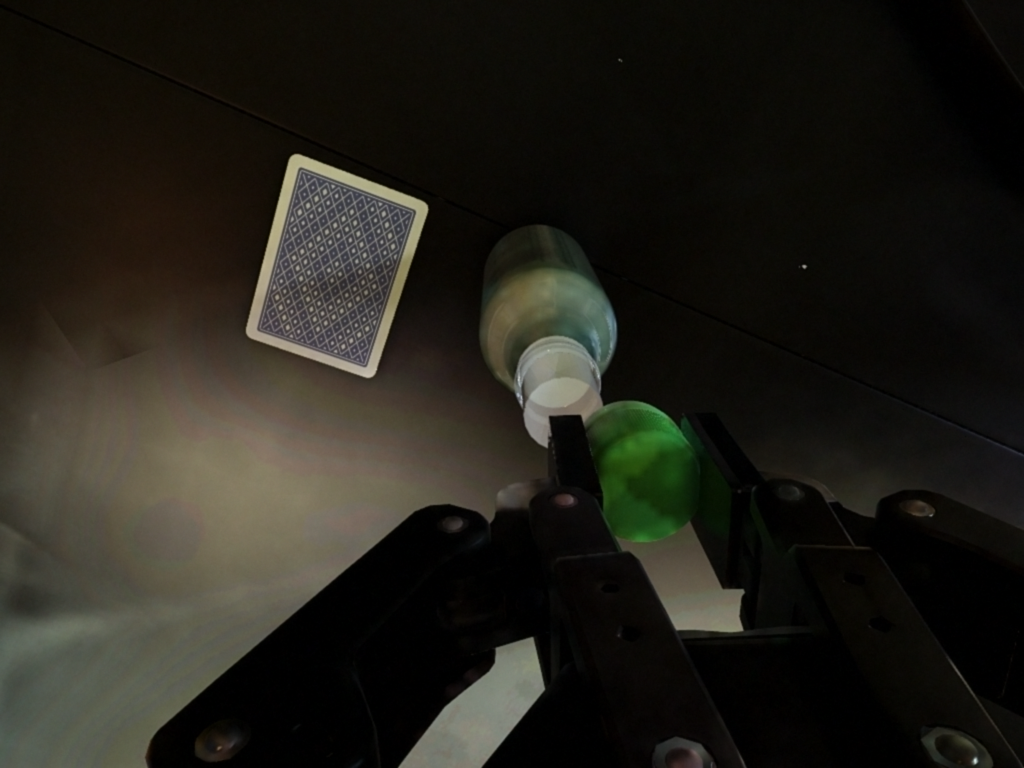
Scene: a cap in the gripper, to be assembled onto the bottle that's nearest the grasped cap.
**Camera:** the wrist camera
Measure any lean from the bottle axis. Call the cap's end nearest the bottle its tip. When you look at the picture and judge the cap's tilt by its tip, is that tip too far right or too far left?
The tip is too far left.
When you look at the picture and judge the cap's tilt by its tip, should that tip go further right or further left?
The tip should go further right.
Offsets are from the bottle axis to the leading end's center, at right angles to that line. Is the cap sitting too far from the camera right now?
Yes
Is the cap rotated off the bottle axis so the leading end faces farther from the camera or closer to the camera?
Farther
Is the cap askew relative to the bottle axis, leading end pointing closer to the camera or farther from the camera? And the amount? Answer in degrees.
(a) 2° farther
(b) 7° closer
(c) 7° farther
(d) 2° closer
c
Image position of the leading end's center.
[626, 451]
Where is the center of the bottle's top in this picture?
[563, 414]
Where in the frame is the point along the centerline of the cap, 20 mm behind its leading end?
[642, 483]
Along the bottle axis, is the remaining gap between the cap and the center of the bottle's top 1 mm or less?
No
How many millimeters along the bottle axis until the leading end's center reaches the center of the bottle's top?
21.0 mm
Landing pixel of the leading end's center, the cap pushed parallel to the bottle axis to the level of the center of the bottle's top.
[613, 415]
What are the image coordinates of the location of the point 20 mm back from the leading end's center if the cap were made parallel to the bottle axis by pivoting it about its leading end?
[640, 494]
